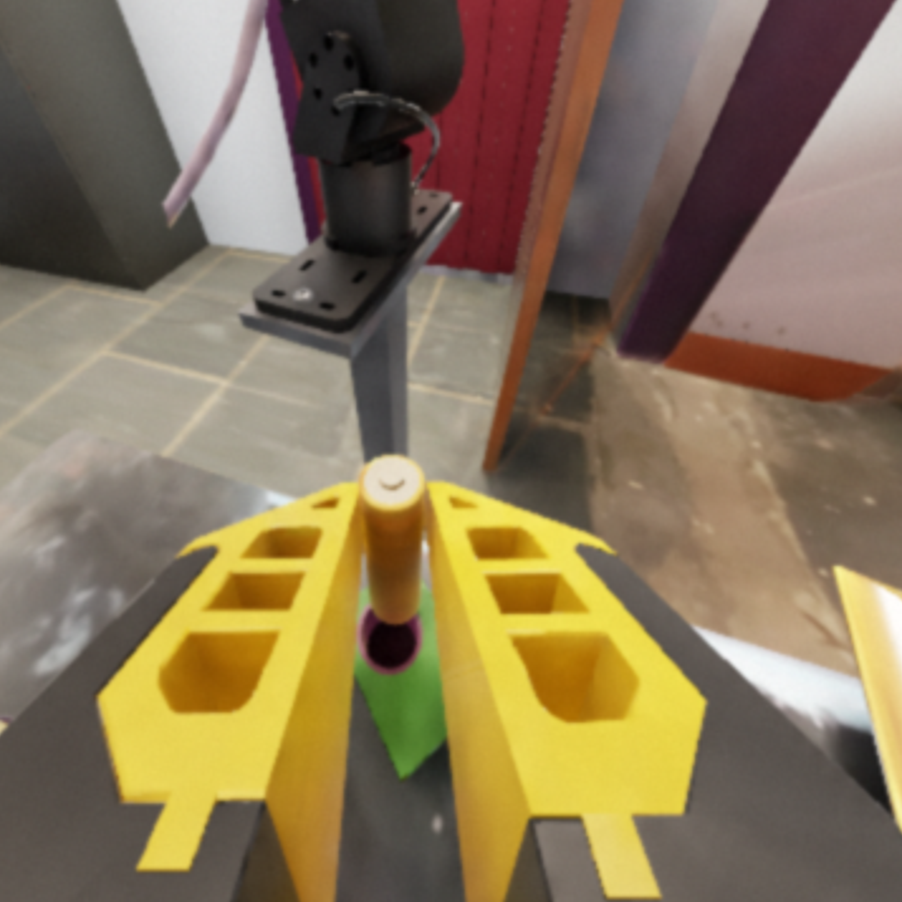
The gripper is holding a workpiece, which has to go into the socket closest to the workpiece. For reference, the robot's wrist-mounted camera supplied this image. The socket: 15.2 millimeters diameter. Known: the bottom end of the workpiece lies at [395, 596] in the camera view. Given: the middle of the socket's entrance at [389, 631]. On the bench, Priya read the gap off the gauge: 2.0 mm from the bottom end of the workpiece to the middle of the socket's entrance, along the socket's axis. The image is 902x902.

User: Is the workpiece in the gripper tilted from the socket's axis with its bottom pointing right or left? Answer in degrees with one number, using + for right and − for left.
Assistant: -0.7
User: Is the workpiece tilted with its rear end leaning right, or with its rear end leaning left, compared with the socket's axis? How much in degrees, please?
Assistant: 0.7° right
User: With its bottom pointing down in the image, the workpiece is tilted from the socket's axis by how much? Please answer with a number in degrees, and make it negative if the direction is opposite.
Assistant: +10.0
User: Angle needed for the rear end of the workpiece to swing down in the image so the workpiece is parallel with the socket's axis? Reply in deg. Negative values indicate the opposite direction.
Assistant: +10.0
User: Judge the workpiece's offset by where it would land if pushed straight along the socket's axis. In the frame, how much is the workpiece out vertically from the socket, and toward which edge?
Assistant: 8 mm, toward the top edge
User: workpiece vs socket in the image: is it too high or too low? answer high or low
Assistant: high
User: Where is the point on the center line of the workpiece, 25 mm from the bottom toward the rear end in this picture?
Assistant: [393, 545]
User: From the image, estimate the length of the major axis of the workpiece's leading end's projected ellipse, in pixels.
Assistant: 55
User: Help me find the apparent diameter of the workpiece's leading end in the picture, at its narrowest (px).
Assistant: 51
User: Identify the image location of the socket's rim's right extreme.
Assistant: [418, 631]
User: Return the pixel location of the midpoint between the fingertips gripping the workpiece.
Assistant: [392, 499]
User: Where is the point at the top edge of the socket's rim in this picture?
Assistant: [389, 598]
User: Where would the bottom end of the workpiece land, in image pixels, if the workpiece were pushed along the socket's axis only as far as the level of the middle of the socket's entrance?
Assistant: [395, 598]
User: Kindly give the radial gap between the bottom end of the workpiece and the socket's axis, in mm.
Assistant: 8
